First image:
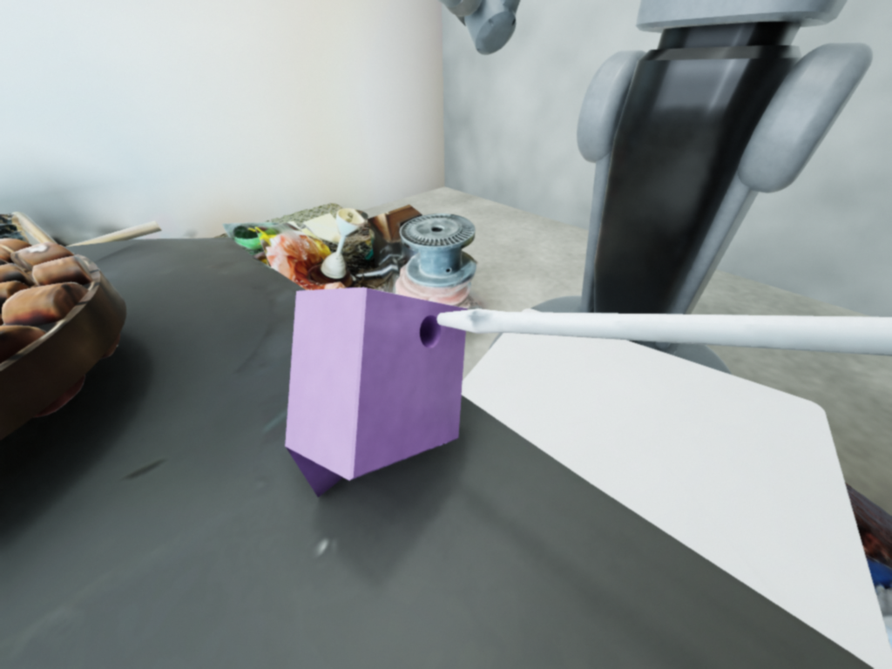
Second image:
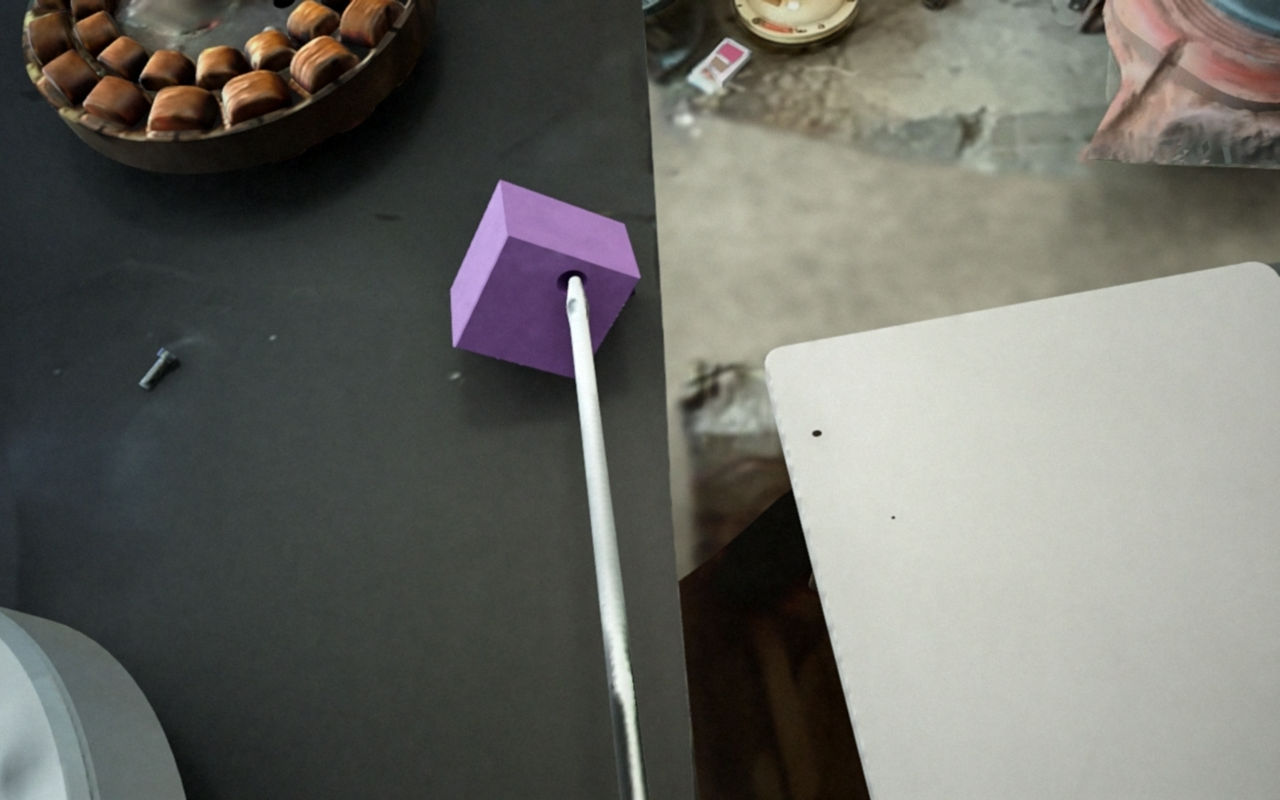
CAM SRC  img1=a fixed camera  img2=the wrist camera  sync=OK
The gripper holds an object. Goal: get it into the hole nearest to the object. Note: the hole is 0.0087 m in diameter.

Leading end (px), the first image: [440, 319]
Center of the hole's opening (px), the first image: [430, 331]
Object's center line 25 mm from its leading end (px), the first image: [534, 321]
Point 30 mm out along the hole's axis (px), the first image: [543, 338]
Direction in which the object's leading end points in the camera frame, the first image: [-0.76, -0.05, 0.65]
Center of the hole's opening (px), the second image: [572, 283]
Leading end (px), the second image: [575, 281]
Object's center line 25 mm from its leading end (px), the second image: [581, 340]
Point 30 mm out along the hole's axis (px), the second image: [587, 355]
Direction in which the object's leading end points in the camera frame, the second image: [-0.12, -0.67, 0.73]
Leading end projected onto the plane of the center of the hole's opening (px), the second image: [573, 272]
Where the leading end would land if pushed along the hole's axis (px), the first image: [428, 318]

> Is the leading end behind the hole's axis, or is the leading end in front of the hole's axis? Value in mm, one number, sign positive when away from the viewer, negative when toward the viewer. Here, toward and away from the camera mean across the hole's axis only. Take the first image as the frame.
-1.2

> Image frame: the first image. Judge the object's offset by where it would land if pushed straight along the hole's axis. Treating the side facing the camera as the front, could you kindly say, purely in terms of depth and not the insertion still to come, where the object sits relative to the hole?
In front of it

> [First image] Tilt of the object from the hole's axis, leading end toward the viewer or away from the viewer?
Away

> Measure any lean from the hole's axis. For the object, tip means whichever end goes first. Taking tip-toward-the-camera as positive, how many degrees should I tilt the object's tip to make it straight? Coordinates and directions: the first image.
3.7 degrees

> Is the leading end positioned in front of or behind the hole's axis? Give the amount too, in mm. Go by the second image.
3.5 mm in front

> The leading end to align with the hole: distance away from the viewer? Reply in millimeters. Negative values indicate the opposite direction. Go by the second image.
3.5
